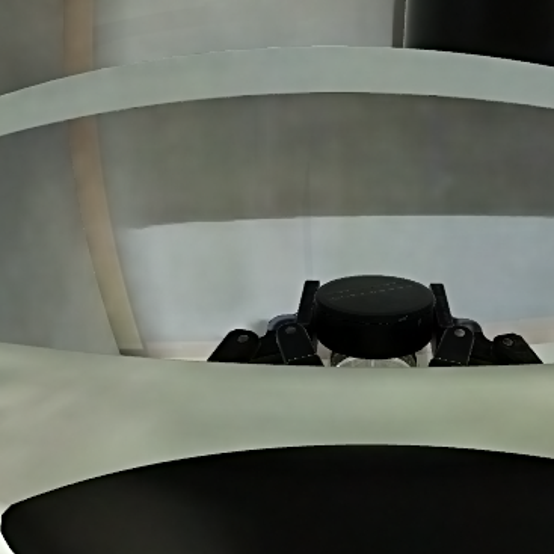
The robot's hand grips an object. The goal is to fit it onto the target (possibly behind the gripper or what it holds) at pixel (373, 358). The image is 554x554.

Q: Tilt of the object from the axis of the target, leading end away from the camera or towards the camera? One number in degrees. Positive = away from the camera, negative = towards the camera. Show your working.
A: Leading end at [374, 331]
10 mm back along its center line: [374, 311]
If it were straight, that would be at [374, 313]
The difference has a component of 1.7 px away from the camera
At about 1.15 px/mm, that's 1.7 / 1.15 = 1.5 mm
Its tail end leans asin(1.5 / 10) = 9° that way, so its leading end points towards the camera
Answer: -9
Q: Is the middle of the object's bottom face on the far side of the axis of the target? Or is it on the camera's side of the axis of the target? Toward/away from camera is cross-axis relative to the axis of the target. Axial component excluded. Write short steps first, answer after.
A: Leading end at [374, 331], target at [373, 358]
Gap along the axis ≈ 26.6 mm
Pushed straight on, it lands at [373, 375]
Its miss has a component of 16.6 px towards the camera
Scale that way ≈ 1.21 px/mm
Offset = 16.6 / 1.21 = 13.7 mm
Answer: camera's side
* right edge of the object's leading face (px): [432, 332]
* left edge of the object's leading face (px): [315, 330]
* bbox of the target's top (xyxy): [327, 332, 419, 389]
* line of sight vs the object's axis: 64°
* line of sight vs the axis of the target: 52°
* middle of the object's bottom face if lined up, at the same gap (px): [374, 315]
